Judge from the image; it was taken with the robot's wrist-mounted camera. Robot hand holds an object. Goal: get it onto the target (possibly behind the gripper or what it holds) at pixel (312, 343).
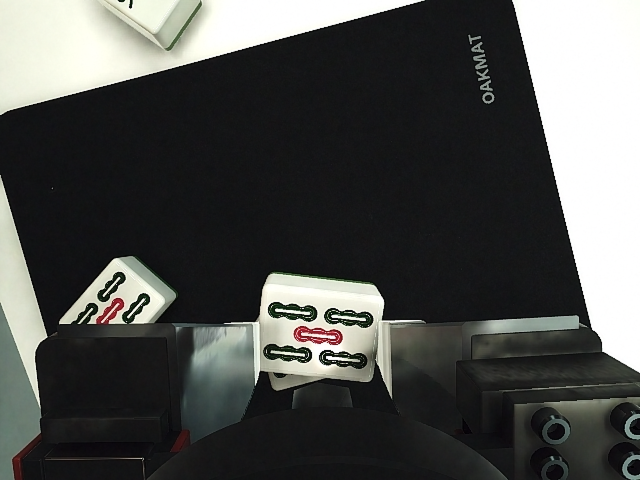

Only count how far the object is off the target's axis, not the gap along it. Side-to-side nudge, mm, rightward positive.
-2.5 mm
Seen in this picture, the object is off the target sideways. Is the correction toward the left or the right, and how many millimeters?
Toward the left, 2.5 mm
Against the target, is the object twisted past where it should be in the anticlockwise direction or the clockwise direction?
clockwise
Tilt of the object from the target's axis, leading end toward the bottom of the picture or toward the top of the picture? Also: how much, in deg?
7.1° up
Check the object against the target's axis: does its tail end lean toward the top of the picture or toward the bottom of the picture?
Down
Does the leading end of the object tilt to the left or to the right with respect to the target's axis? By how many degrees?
0.7° left
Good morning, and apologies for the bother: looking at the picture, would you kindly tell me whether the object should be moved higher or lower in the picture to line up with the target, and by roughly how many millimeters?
Lower, by 14.3 mm
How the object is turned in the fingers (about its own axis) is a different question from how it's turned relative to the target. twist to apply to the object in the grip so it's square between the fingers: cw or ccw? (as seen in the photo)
ccw
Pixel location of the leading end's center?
(317, 315)
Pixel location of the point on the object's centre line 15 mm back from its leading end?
(318, 328)
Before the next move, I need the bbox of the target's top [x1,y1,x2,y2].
[254, 295, 369, 391]
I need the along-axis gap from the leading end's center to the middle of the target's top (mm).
9.3
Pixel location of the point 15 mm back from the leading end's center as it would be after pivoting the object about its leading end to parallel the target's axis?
(318, 323)
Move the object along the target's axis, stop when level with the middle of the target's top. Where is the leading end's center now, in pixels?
(317, 310)
